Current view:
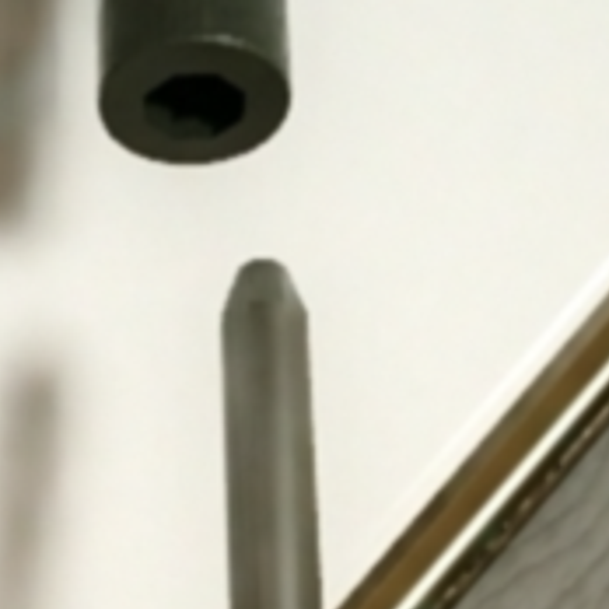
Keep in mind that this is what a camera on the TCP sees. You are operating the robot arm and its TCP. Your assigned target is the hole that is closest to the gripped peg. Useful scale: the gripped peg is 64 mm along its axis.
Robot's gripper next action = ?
Shift the gripped peg 5.0 mm left and 7.7 mm closer to the camera. Then push it straight in.
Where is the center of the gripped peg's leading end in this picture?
[261, 269]
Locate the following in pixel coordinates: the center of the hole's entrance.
[194, 107]
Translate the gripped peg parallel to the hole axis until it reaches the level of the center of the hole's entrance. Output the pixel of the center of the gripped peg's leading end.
[256, 161]
